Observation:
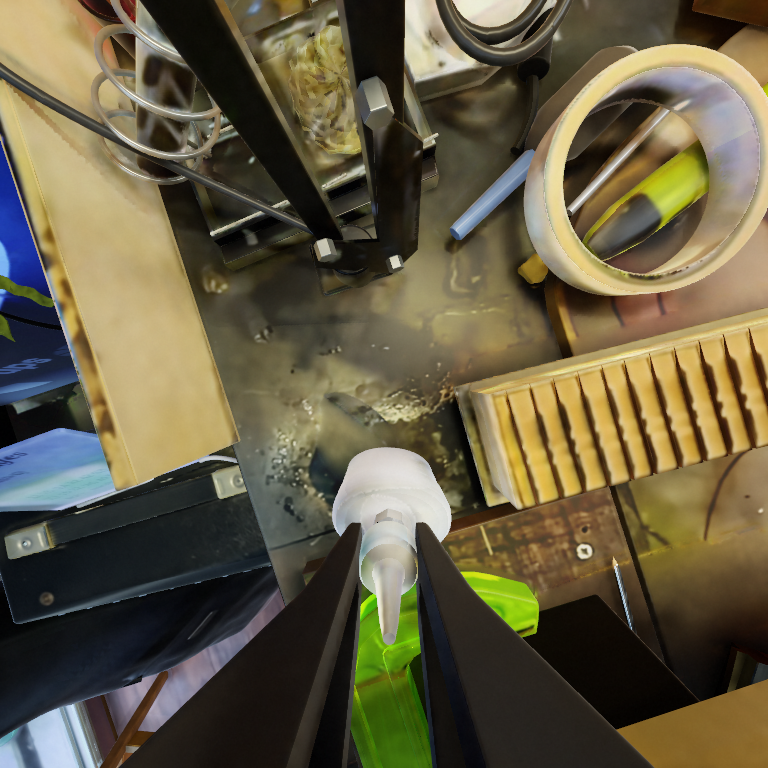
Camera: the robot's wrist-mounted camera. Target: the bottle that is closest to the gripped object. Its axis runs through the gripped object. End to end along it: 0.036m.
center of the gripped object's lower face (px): (388, 548)
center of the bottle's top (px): (390, 535)
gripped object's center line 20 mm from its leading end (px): (388, 590)
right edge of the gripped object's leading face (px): (417, 549)
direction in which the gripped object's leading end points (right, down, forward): [0.01, -0.05, 1.00]
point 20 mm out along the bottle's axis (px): (390, 566)
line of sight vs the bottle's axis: 23°
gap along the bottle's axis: 15.5 mm
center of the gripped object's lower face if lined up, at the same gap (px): (390, 558)
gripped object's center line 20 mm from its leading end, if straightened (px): (388, 588)
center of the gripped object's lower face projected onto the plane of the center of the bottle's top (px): (388, 527)
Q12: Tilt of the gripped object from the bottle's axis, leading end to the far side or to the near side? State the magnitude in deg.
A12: near side, 2°
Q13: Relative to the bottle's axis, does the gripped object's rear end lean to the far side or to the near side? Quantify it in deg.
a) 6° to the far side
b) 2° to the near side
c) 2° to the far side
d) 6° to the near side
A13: c
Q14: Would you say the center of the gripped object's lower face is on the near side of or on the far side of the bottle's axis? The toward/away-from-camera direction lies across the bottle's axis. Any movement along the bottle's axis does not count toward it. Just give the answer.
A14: near side
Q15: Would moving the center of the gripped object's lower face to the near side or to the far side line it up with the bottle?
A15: far side
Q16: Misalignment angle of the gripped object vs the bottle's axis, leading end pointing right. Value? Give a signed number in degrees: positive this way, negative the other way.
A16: 0
